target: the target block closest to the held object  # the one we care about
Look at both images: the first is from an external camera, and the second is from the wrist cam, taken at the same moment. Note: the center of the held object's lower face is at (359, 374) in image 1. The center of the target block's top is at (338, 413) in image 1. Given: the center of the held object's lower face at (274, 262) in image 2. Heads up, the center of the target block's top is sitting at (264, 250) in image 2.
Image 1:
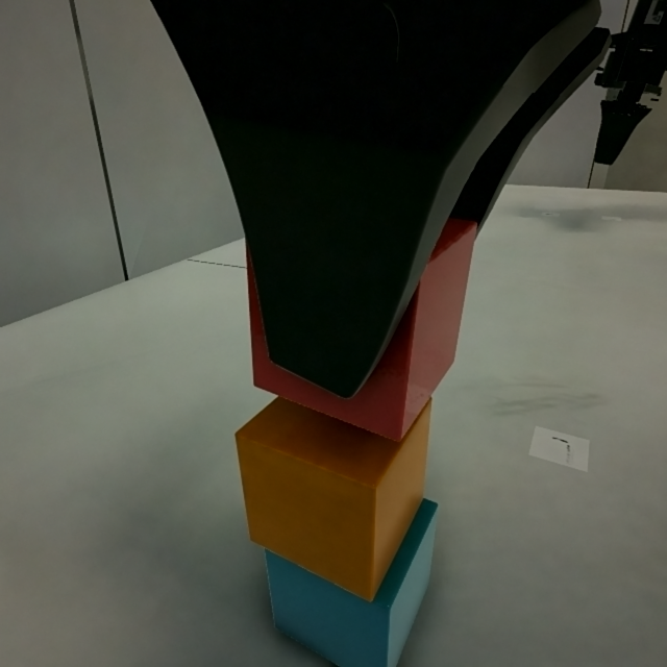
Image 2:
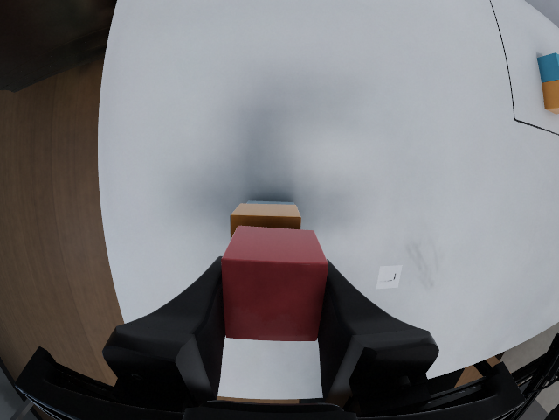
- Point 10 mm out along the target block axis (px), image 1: (338, 381)
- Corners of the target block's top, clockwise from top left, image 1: (231, 433), (313, 363), (434, 395), (375, 488)
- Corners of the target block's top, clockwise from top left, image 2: (229, 214), (301, 216), (298, 282), (231, 279)
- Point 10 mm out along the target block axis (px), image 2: (263, 256)
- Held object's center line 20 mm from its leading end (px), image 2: (273, 281)
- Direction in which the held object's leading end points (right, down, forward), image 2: [-0.01, -0.24, 0.97]
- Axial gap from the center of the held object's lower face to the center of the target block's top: 10.1 mm
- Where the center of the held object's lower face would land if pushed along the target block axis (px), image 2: (274, 255)
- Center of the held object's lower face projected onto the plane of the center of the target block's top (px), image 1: (359, 405)
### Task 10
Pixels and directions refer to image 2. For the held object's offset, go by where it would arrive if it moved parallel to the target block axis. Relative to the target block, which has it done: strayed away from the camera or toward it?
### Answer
away
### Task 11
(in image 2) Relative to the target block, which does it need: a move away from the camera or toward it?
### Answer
toward
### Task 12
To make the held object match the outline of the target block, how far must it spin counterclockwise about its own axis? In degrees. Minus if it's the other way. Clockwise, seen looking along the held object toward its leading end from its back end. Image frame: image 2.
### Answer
1.0
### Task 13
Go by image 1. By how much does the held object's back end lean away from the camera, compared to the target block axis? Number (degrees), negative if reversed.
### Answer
-1.3
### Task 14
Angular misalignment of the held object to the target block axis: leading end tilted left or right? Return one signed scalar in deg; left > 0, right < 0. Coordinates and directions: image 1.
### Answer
2.6
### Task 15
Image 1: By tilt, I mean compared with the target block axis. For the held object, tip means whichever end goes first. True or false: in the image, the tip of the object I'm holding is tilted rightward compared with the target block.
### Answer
False
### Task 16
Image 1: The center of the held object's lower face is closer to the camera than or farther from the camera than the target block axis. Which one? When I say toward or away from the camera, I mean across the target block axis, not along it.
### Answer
Farther
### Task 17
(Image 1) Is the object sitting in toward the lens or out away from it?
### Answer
out
